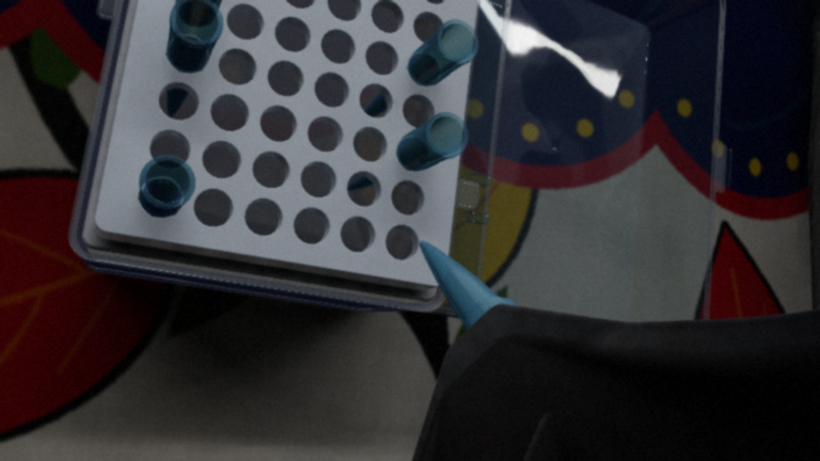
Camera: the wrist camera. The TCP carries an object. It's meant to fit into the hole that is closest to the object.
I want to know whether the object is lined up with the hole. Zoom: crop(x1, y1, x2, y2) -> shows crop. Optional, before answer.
crop(380, 150, 540, 310)
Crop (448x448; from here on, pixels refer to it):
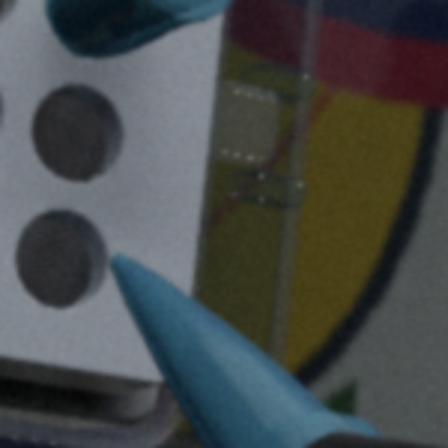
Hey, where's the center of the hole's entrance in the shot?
(62, 260)
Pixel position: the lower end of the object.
(119, 262)
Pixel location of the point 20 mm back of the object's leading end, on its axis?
(178, 331)
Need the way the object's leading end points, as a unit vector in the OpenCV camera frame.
[-0.18, -0.21, 0.96]
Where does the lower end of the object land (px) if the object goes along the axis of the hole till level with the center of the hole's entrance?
(61, 279)
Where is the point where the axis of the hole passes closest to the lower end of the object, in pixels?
(120, 241)
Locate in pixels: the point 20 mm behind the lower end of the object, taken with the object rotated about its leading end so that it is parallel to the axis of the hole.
(229, 229)
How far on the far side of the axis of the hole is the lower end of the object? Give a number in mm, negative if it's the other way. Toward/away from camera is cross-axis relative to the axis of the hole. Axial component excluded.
-1
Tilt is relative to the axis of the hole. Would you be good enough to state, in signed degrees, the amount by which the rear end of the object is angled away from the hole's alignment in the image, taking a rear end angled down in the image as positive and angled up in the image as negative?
+16°
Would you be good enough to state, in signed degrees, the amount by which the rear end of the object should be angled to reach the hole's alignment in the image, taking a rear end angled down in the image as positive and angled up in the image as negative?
-16°
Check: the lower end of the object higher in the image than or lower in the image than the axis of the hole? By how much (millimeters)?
1 mm lower
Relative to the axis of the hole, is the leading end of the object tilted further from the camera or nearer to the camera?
further
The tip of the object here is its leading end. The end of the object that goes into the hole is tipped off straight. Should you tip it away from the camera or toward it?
toward
